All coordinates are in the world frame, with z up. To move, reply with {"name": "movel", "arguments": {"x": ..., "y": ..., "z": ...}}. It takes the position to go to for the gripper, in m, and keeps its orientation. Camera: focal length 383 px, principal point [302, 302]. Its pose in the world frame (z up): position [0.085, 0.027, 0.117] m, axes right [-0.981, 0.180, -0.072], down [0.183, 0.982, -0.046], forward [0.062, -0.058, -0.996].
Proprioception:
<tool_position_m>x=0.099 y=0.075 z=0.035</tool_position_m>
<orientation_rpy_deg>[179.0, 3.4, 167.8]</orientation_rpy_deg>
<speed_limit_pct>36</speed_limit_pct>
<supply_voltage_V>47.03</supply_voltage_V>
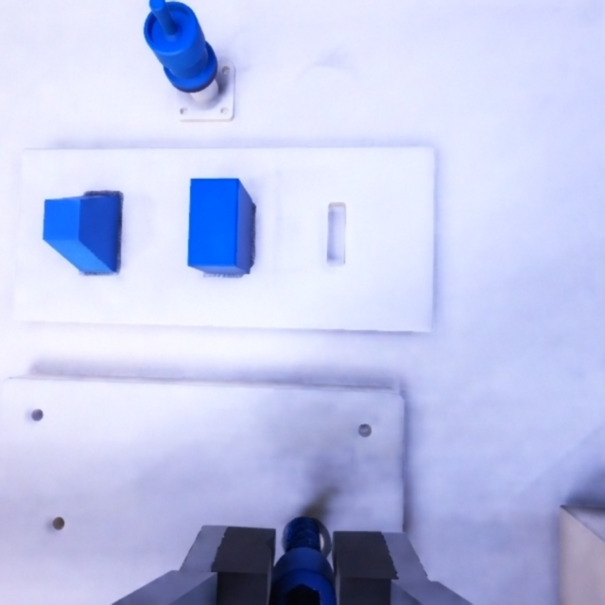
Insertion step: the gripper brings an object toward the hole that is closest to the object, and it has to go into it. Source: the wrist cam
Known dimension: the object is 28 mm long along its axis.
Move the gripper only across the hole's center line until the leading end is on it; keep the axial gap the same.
{"name": "movel", "arguments": {"x": 0.099, "y": 0.079, "z": 0.035}}
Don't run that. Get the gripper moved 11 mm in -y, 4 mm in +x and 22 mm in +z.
{"name": "movel", "arguments": {"x": 0.103, "y": 0.064, "z": 0.057}}
